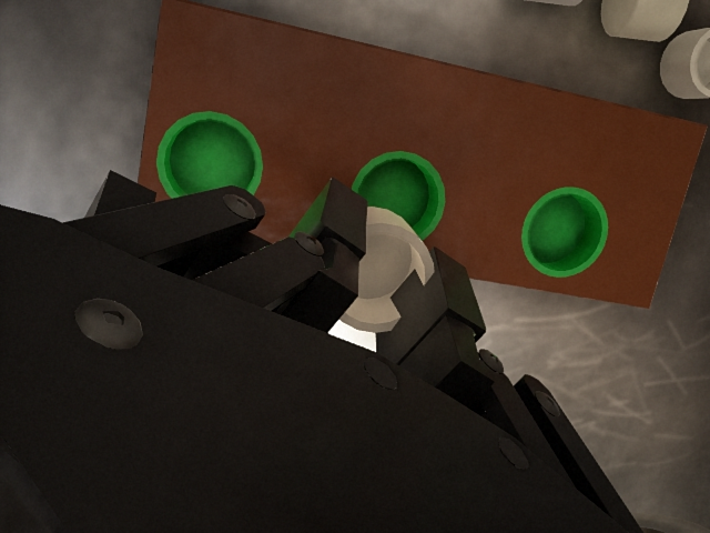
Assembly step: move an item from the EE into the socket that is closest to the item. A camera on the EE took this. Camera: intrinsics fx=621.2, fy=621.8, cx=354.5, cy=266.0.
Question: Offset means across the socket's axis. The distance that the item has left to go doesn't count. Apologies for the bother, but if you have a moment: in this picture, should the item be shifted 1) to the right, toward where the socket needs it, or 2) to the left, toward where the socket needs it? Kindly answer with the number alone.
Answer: 1
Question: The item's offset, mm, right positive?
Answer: -12.1 mm
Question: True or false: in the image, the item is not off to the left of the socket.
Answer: False
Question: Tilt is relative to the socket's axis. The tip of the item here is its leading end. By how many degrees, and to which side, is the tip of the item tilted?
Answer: 3° to the right
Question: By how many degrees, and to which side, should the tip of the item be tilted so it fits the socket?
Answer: 3° to the left
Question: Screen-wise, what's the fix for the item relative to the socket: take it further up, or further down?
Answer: Take it further up on the screen.
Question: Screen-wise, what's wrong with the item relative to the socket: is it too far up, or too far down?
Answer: It's too far down on the screen.
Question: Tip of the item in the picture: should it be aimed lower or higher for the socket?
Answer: lower
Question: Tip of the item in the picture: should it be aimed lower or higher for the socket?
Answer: lower
